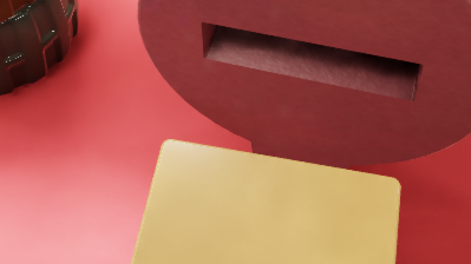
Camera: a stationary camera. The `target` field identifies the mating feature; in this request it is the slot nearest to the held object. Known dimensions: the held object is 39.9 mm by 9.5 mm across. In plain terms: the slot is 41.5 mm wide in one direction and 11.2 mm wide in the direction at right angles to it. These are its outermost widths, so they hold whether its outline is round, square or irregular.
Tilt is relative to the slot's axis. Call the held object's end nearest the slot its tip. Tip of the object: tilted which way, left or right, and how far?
5° to the left
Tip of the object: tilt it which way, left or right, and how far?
5° to the right
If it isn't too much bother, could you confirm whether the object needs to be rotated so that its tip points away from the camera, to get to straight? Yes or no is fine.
Yes
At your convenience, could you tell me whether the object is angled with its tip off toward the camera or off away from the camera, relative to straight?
Toward
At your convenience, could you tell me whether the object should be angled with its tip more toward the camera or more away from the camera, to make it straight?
Away
